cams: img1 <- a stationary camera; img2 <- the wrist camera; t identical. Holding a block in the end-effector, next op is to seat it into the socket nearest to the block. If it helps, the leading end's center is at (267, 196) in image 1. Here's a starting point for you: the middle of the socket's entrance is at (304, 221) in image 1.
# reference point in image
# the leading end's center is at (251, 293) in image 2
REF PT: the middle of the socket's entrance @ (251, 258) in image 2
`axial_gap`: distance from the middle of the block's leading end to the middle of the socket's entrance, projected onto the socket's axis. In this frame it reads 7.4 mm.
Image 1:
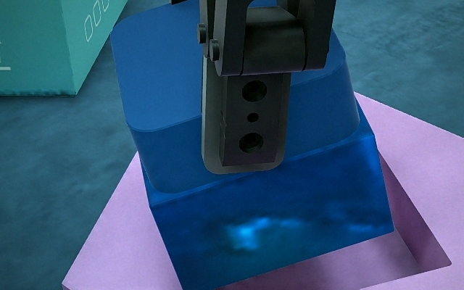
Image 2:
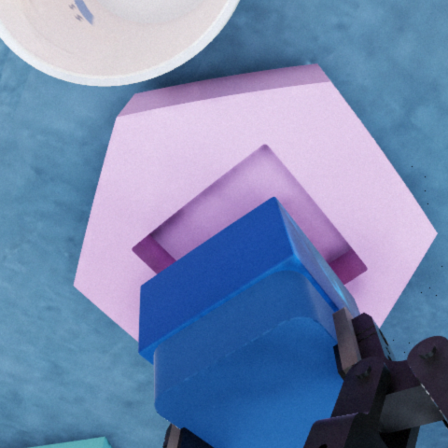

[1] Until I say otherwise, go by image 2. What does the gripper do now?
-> Swing the block's back end 6° left and 6° closer to the camera, pivoting on its leading end. Turn it 4° counterclockwise, as seen from its back end. Move the block 12 mm closer to the camera. Then push it straight in.
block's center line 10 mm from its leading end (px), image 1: (260, 173)
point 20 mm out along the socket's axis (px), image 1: (300, 172)
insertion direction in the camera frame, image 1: [0.10, 0.81, 0.58]
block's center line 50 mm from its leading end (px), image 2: (270, 383)
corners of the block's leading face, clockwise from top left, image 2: (138, 286), (274, 195), (355, 299), (233, 369)
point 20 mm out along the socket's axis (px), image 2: (252, 284)
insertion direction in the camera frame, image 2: [-0.02, -0.60, 0.80]
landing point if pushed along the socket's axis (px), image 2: (251, 283)
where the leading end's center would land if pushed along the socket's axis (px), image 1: (269, 214)

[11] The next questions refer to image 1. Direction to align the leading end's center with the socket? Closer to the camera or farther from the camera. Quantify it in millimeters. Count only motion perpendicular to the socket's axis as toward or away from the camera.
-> closer, 5 mm

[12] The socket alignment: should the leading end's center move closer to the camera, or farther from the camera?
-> closer
